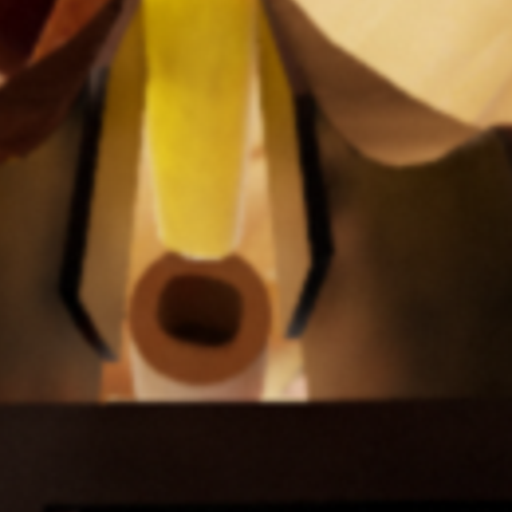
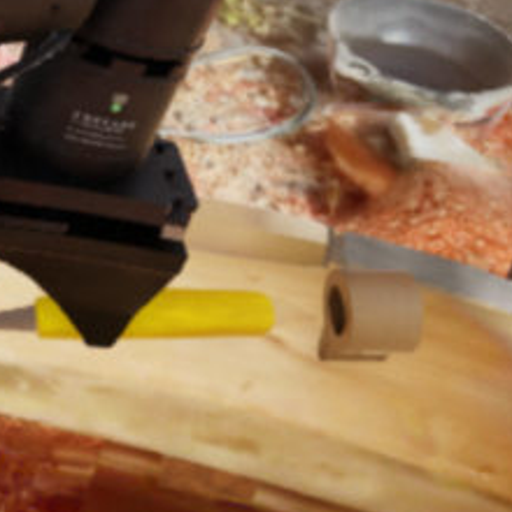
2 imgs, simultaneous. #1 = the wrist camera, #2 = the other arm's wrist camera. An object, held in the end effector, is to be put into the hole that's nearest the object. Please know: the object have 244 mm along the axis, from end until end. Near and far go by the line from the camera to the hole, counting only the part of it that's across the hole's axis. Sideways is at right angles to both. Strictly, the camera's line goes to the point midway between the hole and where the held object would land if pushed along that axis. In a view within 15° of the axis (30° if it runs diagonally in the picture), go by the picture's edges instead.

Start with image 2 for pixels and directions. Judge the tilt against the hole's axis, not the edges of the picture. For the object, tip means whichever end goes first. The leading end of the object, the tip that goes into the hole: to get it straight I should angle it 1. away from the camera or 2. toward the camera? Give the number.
2
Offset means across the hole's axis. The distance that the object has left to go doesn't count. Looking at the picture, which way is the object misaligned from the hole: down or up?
Down
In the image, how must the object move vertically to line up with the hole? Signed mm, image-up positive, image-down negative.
+2 mm
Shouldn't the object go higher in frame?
Yes
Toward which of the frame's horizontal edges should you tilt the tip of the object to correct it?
Toward the top edge
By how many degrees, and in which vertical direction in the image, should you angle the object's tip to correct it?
3° up
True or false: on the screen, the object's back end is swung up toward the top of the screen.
True
